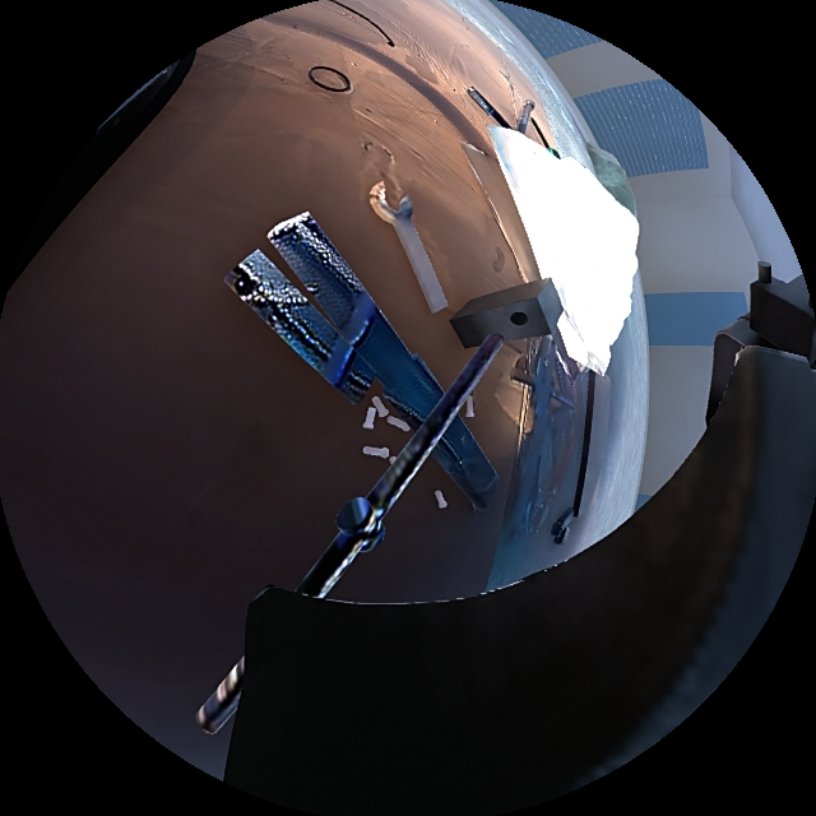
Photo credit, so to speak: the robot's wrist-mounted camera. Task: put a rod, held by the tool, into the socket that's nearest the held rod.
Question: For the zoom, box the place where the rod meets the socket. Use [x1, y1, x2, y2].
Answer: [440, 260, 570, 390]
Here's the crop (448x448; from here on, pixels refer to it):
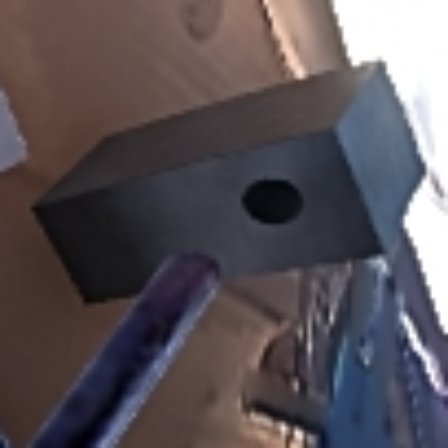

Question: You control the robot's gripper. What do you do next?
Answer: Tilt the rod's back end 2 degrees left and 3 degrees farther from the camera, pivoting on its leading end. Move the rod 3.4 mm right and 3.2 mm closer to the camera. Then slide it straight in.

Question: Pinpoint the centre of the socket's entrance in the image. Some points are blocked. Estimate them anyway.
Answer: (272, 201)

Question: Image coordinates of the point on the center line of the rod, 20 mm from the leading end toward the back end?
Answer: (137, 353)

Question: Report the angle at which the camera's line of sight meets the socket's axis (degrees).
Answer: 35

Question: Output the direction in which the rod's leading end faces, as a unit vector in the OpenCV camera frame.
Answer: [0.54, -0.67, 0.51]

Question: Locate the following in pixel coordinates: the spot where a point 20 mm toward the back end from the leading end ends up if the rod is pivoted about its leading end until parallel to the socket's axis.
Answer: (128, 354)

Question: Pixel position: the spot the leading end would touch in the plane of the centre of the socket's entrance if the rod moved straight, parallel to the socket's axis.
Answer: (244, 201)
